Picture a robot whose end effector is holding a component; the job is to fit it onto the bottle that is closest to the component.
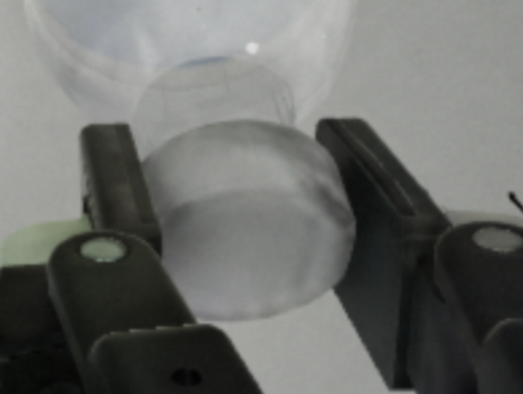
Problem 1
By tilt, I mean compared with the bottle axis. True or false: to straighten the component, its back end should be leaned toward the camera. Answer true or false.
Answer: true
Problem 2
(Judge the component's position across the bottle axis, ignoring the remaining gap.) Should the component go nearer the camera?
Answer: No
